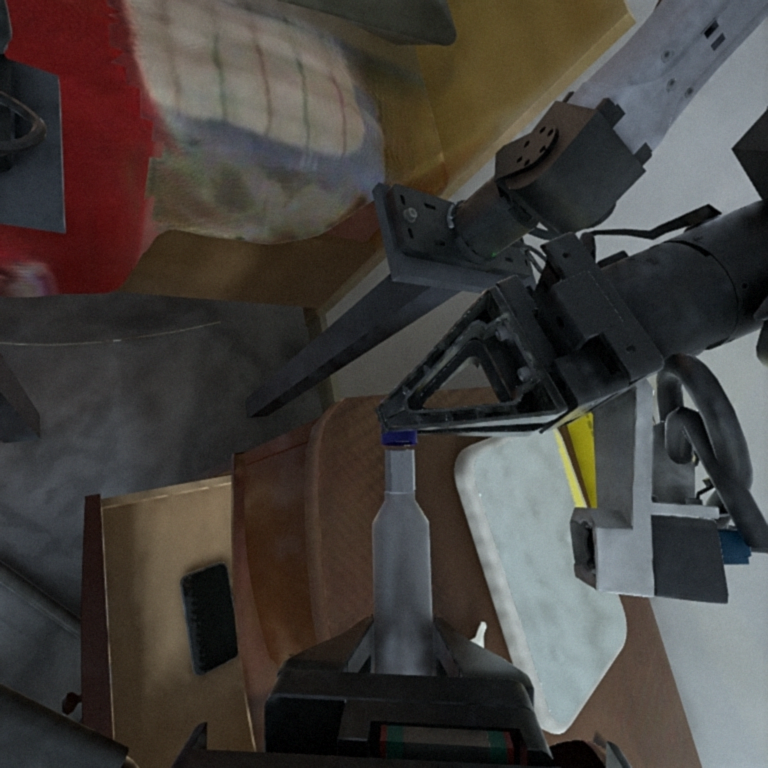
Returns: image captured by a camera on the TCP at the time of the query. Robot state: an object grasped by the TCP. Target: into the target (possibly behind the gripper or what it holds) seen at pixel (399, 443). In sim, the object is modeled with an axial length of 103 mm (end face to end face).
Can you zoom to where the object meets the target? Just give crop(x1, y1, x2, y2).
crop(320, 380, 510, 570)
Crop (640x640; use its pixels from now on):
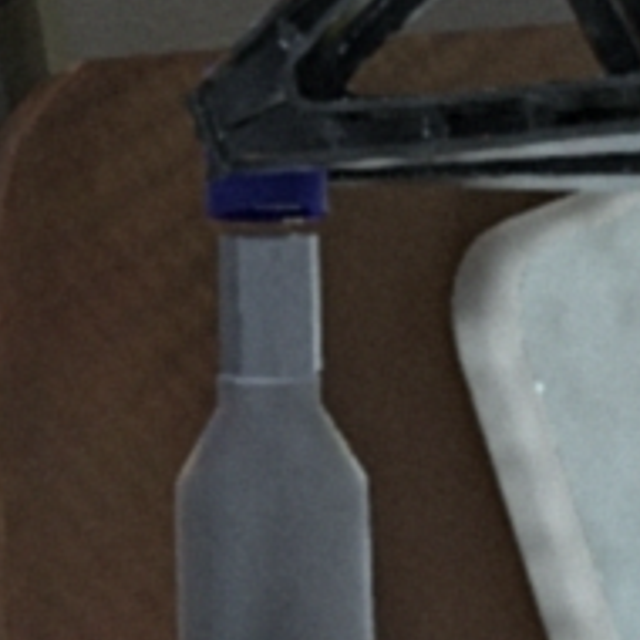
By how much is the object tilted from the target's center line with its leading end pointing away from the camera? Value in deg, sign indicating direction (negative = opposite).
-9
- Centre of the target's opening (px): [266, 214]
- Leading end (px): [268, 235]
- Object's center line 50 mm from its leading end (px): [277, 614]
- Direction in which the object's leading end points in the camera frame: [-0.02, -0.99, 0.12]
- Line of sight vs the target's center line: 83°
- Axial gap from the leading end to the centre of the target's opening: 4.1 mm
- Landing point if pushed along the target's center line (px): [267, 205]
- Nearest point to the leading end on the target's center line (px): [267, 242]
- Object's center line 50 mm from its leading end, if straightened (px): [278, 630]
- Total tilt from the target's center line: 9°
